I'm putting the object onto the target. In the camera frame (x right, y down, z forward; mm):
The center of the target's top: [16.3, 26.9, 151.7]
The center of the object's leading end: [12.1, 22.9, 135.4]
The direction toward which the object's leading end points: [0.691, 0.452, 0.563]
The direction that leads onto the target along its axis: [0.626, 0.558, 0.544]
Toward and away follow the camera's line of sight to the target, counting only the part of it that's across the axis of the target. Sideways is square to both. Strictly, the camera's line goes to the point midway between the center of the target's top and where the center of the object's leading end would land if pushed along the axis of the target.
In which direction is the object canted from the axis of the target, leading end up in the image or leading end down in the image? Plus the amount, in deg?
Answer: Up, 7 degrees
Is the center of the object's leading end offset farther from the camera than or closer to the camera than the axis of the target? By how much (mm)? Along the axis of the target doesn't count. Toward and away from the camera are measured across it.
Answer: Closer, 10.4 mm
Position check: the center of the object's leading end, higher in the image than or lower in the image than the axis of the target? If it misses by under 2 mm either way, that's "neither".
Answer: neither
